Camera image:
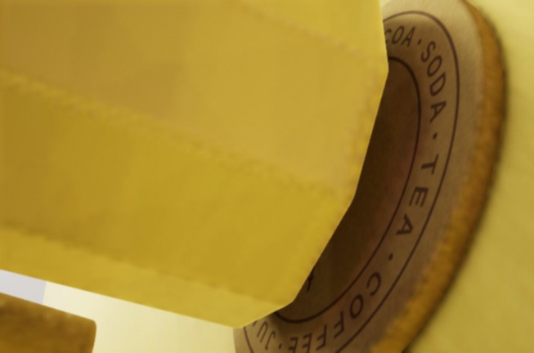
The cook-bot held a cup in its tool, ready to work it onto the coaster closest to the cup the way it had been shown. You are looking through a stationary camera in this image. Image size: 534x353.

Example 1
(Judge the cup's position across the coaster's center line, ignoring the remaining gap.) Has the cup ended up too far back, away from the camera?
Yes

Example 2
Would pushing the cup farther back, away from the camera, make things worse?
Yes

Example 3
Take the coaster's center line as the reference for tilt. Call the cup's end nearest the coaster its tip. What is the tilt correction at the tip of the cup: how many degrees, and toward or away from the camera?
2° away from the camera

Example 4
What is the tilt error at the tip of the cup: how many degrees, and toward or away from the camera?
2° toward the camera

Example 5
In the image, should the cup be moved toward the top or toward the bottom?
Bottom

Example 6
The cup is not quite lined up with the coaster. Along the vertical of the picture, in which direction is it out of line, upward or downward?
Upward

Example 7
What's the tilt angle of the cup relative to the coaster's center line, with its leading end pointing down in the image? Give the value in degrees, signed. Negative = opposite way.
-4

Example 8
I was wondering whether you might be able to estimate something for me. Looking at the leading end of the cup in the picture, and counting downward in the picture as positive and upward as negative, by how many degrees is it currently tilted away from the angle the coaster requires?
-4°
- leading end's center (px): (296, 154)
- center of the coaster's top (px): (331, 185)
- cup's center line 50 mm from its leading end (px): (76, 73)
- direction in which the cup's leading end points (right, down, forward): [0.88, 0.32, 0.35]

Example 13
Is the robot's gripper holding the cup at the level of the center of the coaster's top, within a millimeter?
no
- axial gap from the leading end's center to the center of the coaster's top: 9 mm
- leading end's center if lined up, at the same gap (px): (298, 171)
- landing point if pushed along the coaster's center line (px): (328, 168)
